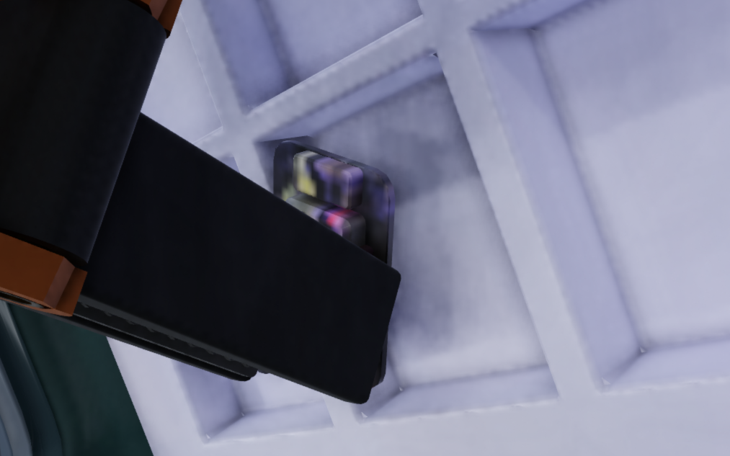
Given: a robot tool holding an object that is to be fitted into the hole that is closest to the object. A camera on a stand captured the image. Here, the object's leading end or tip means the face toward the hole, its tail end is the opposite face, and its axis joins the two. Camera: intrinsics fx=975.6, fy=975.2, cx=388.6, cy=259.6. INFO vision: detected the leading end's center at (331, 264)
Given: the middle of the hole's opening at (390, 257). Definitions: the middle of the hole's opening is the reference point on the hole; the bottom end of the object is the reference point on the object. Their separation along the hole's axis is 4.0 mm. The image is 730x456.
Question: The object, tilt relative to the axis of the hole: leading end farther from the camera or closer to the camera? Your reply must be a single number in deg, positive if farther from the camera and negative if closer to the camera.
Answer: 0.6
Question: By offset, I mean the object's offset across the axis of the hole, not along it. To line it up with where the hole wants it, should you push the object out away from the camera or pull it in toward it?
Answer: Pull in
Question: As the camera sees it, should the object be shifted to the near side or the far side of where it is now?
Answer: the near side
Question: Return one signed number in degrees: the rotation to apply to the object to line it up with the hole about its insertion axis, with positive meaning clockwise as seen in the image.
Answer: -31.4
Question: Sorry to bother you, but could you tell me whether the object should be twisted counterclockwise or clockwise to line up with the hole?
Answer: Counterclockwise
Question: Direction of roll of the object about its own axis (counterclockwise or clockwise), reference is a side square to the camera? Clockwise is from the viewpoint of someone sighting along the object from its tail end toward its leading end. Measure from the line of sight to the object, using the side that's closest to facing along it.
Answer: Clockwise
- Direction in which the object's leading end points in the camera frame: [0.65, -0.29, 0.70]
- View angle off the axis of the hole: 45.9°
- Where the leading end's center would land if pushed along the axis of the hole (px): (348, 257)
